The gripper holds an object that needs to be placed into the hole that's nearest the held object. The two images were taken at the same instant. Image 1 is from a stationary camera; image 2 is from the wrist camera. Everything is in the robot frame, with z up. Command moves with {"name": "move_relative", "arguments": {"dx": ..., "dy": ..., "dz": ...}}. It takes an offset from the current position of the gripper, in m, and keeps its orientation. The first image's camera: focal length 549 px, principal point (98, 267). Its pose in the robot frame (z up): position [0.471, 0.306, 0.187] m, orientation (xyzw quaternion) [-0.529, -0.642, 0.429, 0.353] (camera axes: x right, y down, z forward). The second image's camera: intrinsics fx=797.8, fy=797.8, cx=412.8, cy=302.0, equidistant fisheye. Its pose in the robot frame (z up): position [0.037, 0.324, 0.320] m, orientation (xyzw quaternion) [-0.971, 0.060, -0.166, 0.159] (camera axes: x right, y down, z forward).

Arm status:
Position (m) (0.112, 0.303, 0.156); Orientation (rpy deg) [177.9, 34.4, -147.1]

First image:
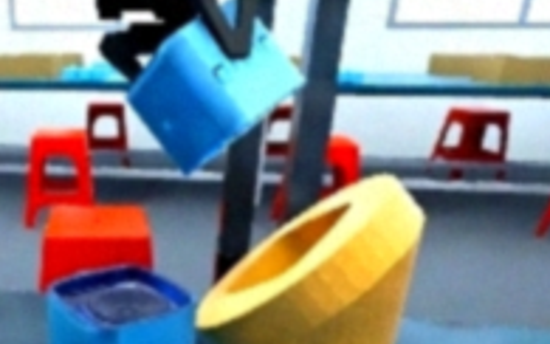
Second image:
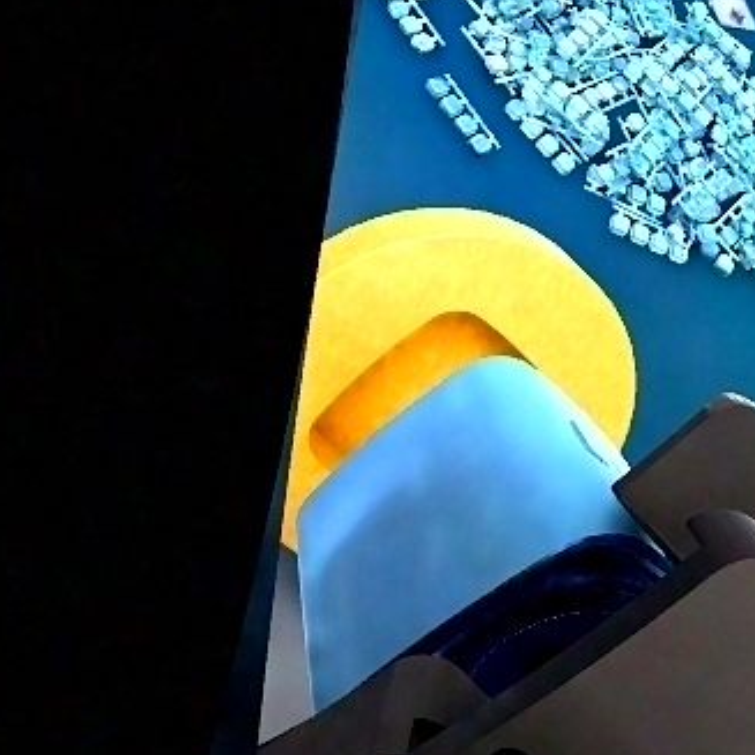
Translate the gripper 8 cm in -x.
{"name": "move_relative", "arguments": {"dx": -0.080, "dy": 0.000, "dz": 0.000}}

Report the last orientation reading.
[177.9, 34.4, -147.1]
